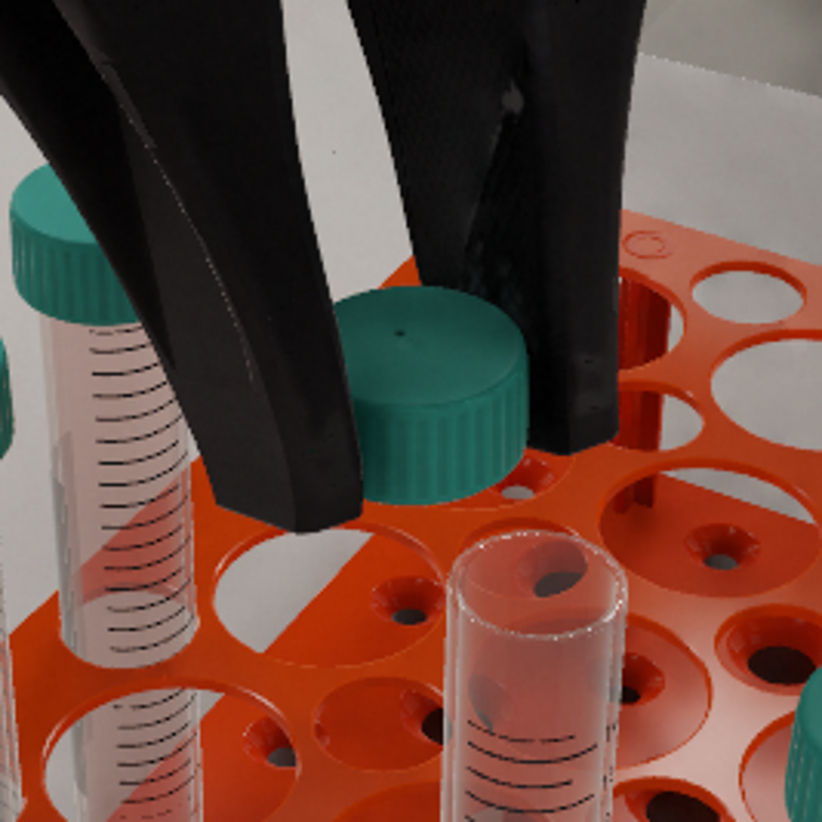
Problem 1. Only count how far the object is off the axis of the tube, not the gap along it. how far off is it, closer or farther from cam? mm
farther, 9.3 mm
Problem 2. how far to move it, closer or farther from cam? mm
closer, 9.3 mm
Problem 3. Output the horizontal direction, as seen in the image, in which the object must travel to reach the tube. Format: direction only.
right
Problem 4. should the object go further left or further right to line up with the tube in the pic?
further right
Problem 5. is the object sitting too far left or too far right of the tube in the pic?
too far left
